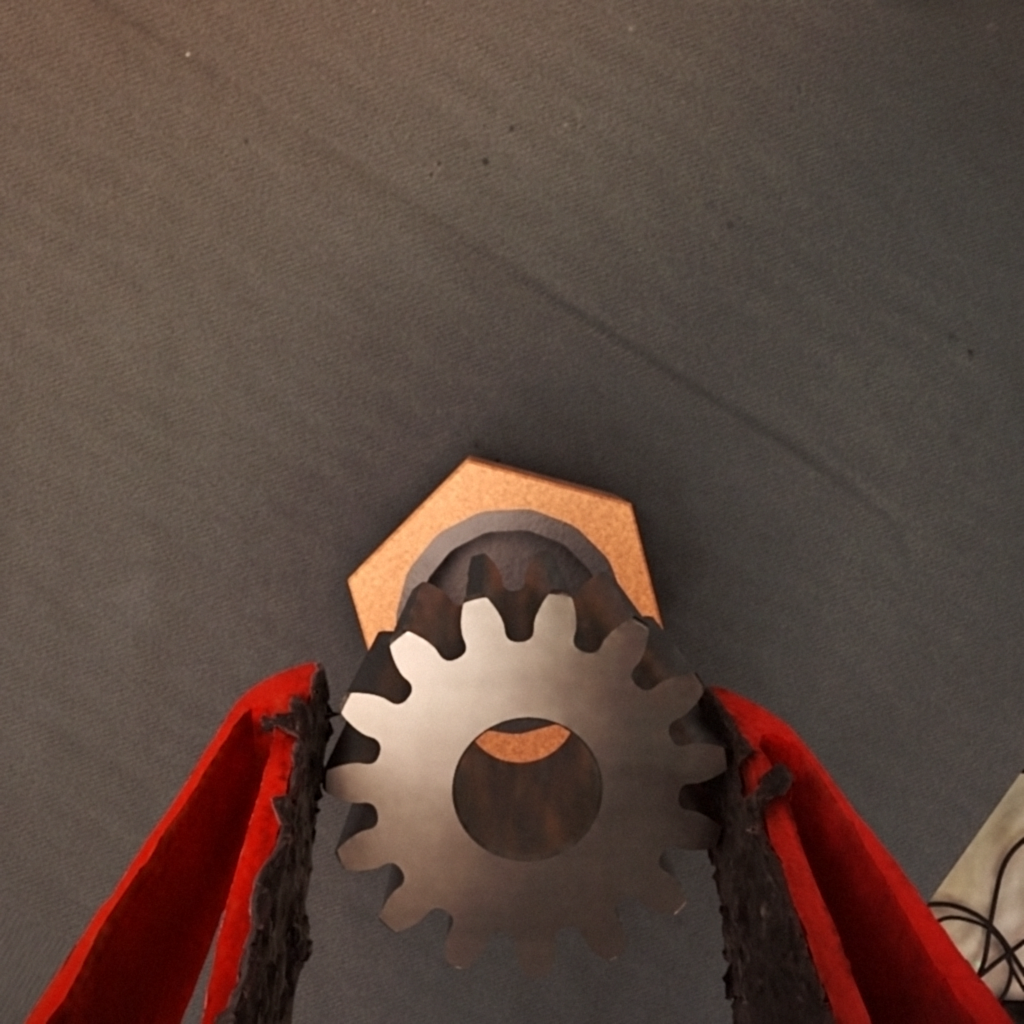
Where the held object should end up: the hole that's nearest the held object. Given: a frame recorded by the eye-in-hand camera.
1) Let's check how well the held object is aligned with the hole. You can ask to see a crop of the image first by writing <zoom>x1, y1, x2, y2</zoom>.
<zoom>190, 380, 790, 980</zoom>
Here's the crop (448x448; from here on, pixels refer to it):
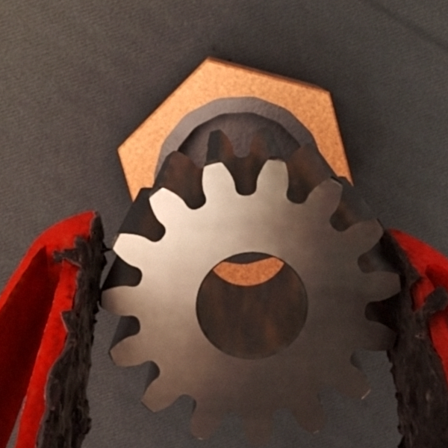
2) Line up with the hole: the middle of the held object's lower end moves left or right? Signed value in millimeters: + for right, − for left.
1.3
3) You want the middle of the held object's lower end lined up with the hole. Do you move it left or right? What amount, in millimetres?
Right, 1.3 mm
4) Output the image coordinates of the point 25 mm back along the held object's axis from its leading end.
(251, 304)
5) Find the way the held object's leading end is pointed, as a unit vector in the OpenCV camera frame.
[-0.02, -0.11, 0.99]
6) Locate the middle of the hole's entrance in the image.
(240, 181)
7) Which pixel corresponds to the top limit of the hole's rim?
(240, 111)
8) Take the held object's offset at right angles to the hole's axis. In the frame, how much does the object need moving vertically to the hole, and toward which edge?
9.6 mm, toward the bottom edge
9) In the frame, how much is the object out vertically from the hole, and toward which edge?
9.6 mm, toward the top edge
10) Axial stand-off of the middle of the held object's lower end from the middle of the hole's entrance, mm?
Unclear from nearly end-on: roughly 82 to 104 mm. A side view would help.
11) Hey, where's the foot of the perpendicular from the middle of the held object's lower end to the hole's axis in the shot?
(253, 296)
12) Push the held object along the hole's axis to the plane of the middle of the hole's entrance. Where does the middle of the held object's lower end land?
(235, 151)
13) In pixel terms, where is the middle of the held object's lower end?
(246, 244)
